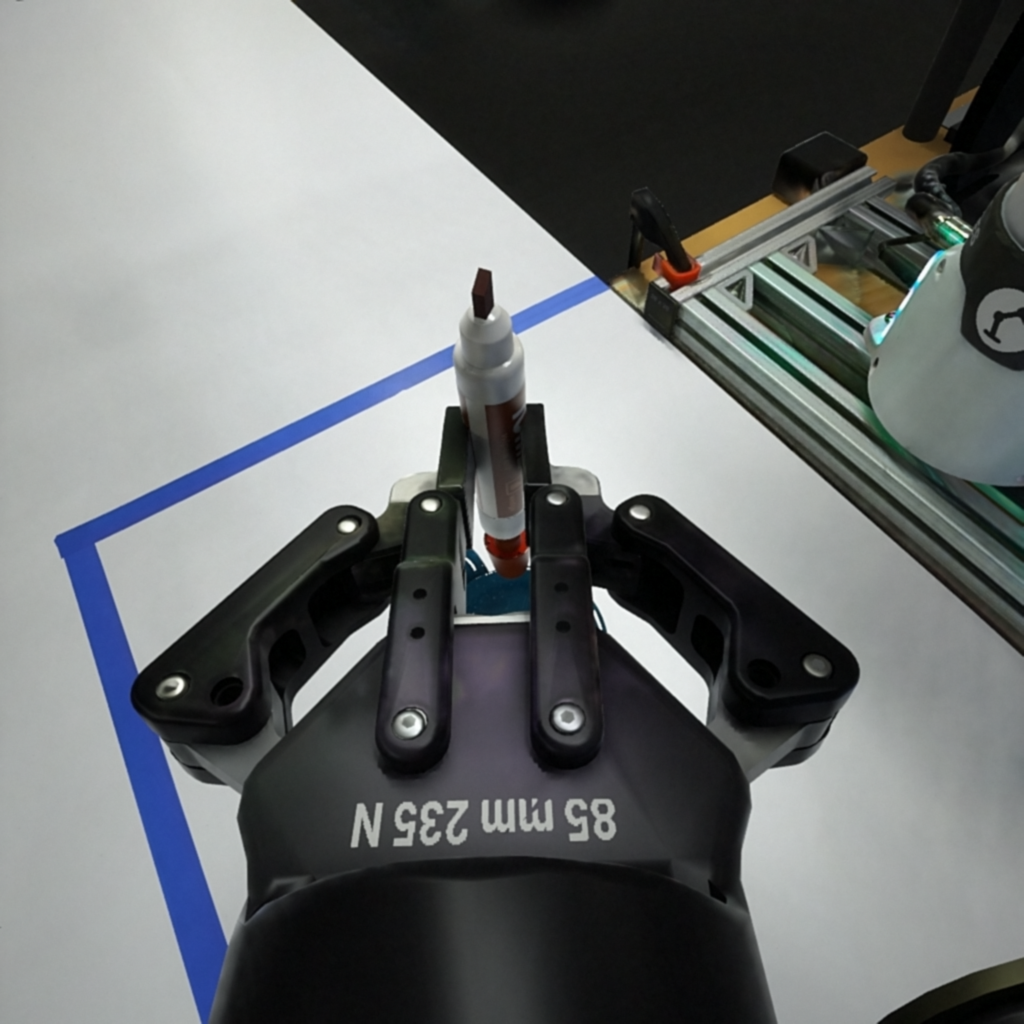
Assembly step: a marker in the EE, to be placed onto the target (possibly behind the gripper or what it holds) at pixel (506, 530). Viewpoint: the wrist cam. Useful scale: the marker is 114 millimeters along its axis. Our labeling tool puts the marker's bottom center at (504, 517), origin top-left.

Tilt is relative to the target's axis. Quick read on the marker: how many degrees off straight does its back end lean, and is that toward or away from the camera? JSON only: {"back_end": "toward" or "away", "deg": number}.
{"back_end": "toward", "deg": 5}
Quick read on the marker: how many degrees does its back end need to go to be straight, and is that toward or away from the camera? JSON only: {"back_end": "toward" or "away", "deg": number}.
{"back_end": "away", "deg": 5}
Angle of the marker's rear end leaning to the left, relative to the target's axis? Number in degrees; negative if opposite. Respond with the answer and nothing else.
-1
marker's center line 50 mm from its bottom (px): (496, 443)
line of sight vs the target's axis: 30 degrees
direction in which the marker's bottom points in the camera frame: [0.03, 0.44, 0.90]
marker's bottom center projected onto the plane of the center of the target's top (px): (505, 530)
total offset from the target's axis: 0.000 m
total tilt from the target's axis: 5 degrees
